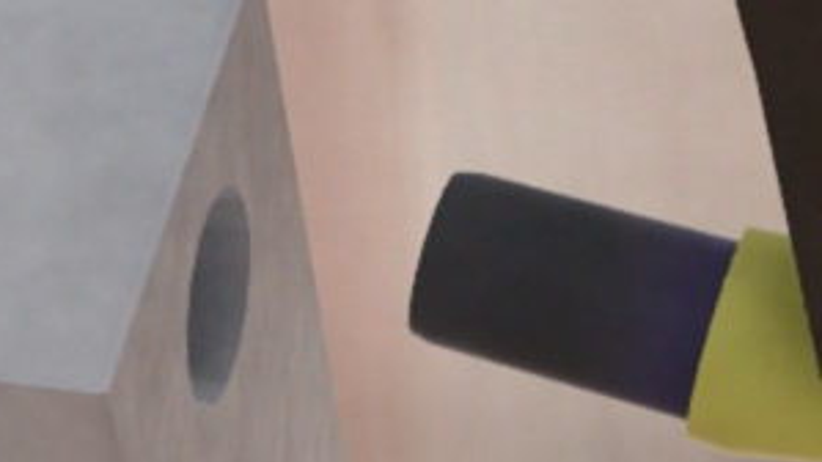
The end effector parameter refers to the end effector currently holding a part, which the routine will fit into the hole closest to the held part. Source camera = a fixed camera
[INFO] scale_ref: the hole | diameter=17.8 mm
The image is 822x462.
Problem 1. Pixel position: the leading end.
x=434, y=252
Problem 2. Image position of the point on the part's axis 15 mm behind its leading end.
x=619, y=304
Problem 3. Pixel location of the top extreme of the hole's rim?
x=232, y=183
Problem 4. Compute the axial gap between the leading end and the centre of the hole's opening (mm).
17.7
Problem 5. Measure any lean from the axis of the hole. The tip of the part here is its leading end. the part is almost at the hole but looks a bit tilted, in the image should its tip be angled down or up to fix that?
its tip should be angled down.
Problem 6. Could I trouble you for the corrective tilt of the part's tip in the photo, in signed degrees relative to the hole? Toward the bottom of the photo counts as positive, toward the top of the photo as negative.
+9°
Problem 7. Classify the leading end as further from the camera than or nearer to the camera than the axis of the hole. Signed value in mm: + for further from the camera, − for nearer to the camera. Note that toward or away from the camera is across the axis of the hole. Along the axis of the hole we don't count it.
-3.1
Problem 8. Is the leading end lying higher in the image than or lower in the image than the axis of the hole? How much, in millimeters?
5.4 mm higher
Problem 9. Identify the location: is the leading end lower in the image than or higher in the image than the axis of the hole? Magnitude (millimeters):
5.4 mm higher
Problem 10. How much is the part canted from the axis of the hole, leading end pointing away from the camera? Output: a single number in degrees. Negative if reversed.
-3
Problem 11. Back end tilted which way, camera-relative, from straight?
Away from the camera.
